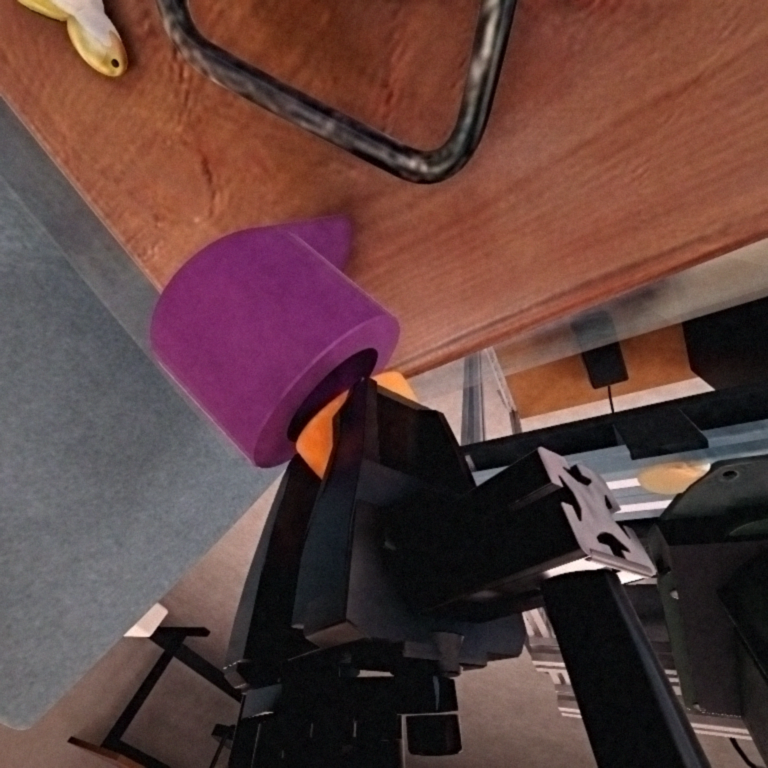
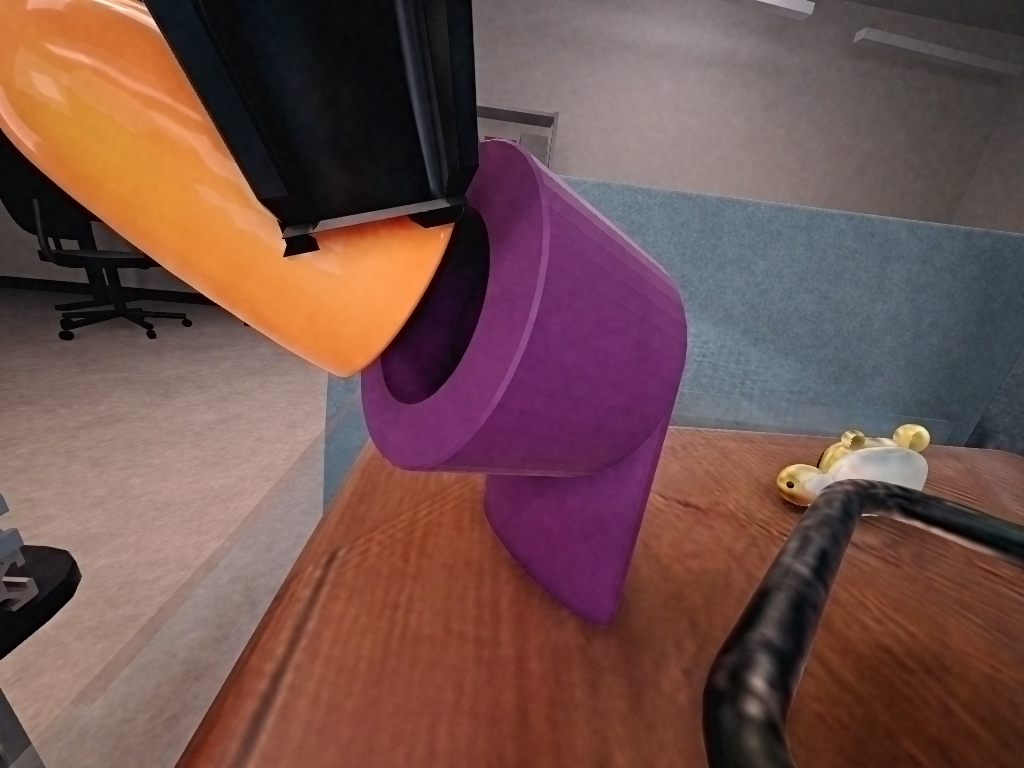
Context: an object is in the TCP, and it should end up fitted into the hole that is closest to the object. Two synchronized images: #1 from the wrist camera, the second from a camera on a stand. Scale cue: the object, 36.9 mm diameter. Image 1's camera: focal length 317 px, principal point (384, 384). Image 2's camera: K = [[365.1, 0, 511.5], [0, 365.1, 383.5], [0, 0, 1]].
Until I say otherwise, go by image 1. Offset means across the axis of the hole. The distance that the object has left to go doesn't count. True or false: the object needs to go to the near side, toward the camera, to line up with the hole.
False
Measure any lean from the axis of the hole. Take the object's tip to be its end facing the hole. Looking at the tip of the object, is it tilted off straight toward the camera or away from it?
Away
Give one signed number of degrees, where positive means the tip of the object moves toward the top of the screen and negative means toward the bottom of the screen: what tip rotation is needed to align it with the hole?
-10
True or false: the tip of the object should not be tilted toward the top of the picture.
True
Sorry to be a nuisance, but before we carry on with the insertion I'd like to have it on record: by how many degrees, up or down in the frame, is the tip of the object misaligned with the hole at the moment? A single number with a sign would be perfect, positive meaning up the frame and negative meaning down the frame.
+10°
